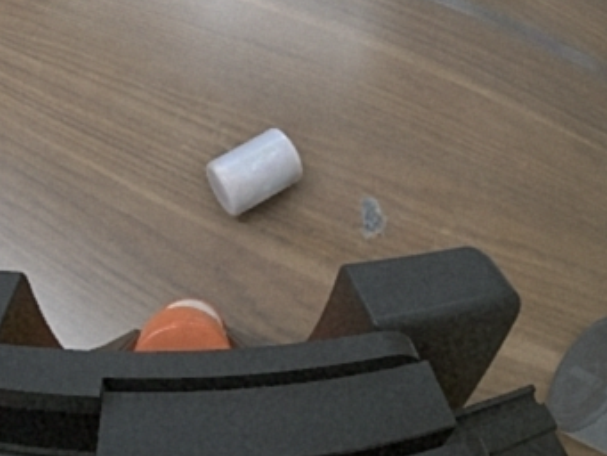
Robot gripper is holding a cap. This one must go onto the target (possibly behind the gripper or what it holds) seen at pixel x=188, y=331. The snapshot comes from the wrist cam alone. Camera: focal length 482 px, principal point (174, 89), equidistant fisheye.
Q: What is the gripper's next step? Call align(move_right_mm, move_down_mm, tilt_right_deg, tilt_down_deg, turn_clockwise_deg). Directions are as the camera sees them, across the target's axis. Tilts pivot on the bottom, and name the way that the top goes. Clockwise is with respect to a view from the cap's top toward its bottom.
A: align(1.4, -6.7, -3, -19, 0)

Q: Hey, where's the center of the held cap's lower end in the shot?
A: (182, 348)

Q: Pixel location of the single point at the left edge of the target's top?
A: (154, 332)

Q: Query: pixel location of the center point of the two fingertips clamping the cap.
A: (179, 338)

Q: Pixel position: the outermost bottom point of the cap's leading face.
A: (183, 389)

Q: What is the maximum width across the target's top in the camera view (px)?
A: 69

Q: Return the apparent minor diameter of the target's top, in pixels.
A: 65

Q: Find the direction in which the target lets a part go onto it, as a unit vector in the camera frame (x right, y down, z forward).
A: [0.06, 0.59, 0.81]

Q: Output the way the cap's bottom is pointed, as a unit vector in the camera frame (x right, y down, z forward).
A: [0.02, 0.29, 0.96]

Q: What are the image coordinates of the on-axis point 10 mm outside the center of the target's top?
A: (187, 328)

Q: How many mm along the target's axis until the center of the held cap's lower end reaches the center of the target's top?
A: Can't tell exactly from nearly end-on: roughly 4 to 21 mm. A look from the side would help.

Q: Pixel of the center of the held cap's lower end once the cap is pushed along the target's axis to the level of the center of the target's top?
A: (184, 351)
